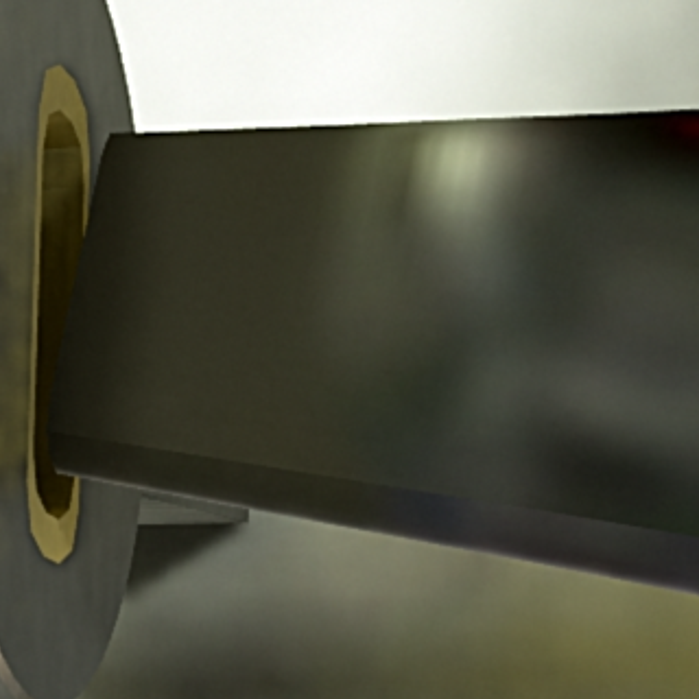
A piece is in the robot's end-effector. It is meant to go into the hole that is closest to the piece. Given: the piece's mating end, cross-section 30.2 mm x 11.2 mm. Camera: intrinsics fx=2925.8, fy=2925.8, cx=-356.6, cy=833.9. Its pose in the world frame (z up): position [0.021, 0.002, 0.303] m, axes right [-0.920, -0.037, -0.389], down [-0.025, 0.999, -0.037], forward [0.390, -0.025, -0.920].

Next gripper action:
Swing the piece's back end 7 degrees toward the top of the picture, pivoting on its leading end. Turn it 16 degrees counterclockwise, as seen from its back end. Shift the piece 0.8 mm toward the bottom of the picture. Then slide it straight in.
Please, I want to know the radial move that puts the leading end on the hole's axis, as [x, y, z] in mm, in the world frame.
[0.0, 0.9, 0.1]
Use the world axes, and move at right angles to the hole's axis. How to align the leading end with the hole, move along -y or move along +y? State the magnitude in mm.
0.9 mm +y
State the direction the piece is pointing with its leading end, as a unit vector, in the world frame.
[0.99, -0.11, 0.04]
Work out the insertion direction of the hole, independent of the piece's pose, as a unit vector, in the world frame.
[1.00, 0.00, 0.00]
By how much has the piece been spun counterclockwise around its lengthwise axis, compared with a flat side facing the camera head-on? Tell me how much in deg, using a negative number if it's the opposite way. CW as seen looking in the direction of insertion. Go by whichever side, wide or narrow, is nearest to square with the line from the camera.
-26
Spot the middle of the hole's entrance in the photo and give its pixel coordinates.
(59, 315)
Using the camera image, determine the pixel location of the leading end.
(87, 303)
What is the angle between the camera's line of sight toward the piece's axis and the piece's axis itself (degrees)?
77
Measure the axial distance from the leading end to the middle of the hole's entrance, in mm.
2.2
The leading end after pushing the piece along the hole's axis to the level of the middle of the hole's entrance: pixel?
(59, 305)
